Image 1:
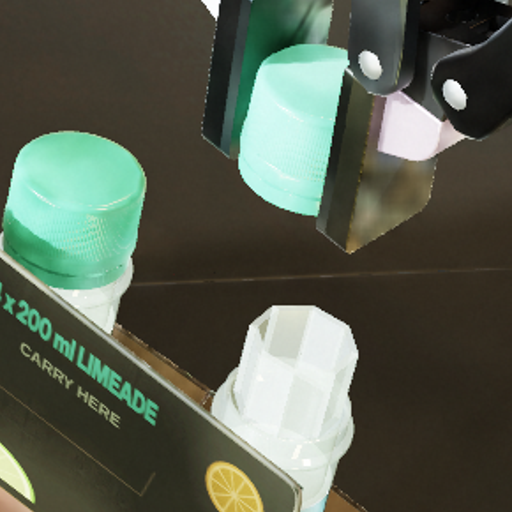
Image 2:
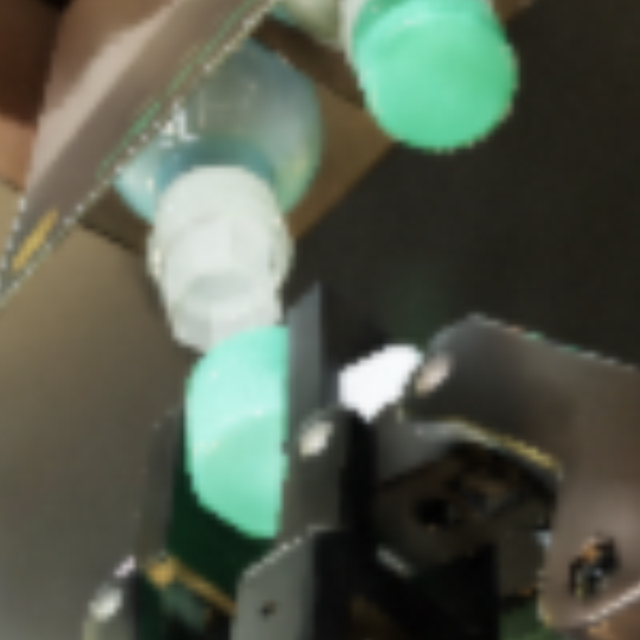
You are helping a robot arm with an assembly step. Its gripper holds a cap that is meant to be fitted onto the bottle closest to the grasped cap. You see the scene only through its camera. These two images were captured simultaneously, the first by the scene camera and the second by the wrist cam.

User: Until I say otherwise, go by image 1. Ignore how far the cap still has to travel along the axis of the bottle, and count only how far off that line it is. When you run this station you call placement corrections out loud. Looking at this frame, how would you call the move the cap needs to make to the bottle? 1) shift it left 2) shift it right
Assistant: 2

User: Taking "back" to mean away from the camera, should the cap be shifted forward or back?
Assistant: forward

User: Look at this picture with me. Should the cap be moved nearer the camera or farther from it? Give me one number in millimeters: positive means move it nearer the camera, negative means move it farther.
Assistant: +5 mm

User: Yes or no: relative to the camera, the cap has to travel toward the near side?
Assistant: Yes
